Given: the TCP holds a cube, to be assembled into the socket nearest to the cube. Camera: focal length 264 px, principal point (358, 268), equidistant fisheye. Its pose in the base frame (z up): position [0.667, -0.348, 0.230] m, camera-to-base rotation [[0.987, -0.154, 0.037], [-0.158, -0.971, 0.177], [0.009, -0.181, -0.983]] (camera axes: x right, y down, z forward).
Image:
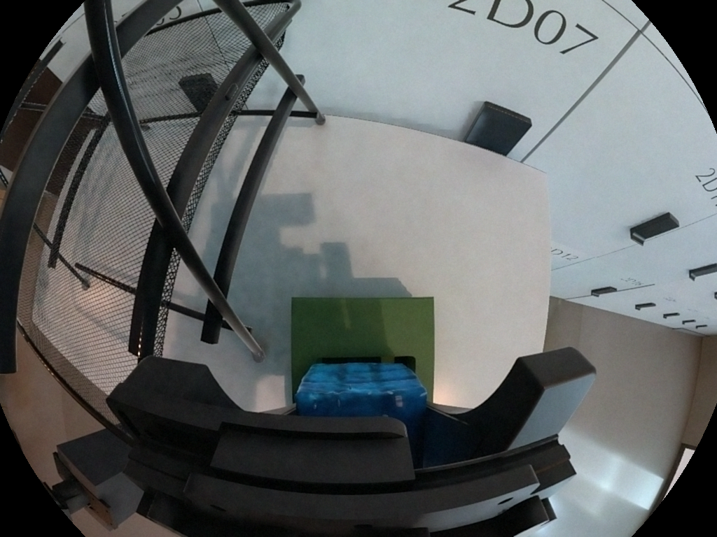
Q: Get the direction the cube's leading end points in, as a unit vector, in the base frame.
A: [0.00, 0.03, -1.00]
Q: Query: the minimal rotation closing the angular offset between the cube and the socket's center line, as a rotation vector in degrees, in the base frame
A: [-2, 0, 0]
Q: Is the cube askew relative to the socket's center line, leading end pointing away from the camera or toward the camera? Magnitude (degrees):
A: 2° toward
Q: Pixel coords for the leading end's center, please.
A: (358, 404)
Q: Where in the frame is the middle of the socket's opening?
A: (366, 401)
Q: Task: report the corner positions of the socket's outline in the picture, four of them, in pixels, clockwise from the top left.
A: (316, 356), (415, 355), (413, 439), (318, 441)
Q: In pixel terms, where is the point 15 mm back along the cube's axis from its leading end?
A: (359, 412)
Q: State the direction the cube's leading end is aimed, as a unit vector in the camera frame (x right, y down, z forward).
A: [-0.02, 0.15, 0.99]
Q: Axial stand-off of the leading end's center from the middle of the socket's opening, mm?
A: 3.4 mm
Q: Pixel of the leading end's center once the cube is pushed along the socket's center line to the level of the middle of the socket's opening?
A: (358, 402)
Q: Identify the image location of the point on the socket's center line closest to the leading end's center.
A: (366, 403)
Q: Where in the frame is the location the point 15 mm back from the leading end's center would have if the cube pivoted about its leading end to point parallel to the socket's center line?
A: (359, 411)
